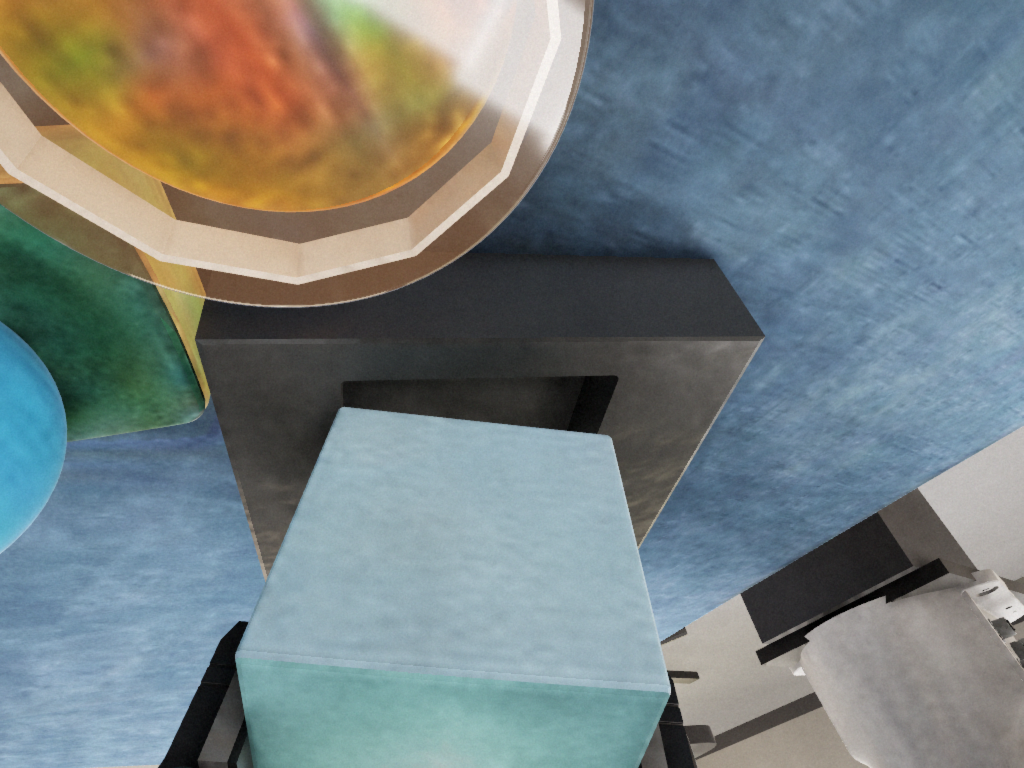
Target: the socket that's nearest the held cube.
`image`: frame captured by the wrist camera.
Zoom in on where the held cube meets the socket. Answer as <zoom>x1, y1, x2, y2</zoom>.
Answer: <zoom>130, 138, 760, 768</zoom>
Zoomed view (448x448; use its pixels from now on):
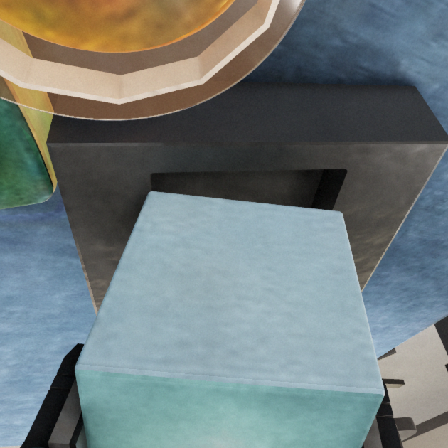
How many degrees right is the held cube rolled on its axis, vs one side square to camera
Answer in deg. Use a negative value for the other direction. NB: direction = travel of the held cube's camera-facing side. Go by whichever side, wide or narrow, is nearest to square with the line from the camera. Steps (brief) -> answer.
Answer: Across its leading end, its midline runs from x=148, y=263 to x=324, y=280
Square to the camera, that would run from x=148, y=264 to x=324, y=279
So it's rolled about 1° right
Final answer: 1
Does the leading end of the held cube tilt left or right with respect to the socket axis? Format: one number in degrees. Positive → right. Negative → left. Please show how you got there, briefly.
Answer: Leading end at x=237, y=272
50 mm back along its center line: x=226, y=389
If it were straight, that would be at x=255, y=406
The difference has a component of 25.9 px left
At about 3.2 px/mm, that's 25.9 / 3.2 = 8.1 mm
Its back end leans asin(8.1 / 50) = 9° that way, so its leading end points right
Final answer: 9
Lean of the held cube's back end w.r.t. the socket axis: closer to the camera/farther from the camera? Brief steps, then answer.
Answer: If it were straight, the held cube would be seen about 60° from end-on
It's seen about 44° from end-on
Its back end leans 60 - 44 = 16° closer to the camera, so its leading end points farther from the camera
Final answer: closer
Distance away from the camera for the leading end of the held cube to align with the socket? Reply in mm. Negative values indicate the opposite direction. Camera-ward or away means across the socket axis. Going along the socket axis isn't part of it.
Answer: 1.5
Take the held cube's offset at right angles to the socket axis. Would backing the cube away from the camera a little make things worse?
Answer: No
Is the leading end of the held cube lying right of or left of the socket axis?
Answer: left
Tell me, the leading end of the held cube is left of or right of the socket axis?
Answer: left
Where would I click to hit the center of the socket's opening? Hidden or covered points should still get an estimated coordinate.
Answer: x=242, y=232
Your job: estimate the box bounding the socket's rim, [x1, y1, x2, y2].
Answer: [147, 168, 348, 284]
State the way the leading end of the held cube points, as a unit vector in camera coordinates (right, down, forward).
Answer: [0.00, -0.52, 0.85]
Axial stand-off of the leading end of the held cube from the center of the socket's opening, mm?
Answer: 20.0 mm
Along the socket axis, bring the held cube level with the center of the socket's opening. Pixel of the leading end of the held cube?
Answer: x=231, y=232
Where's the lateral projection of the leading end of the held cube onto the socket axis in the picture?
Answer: x=248, y=272
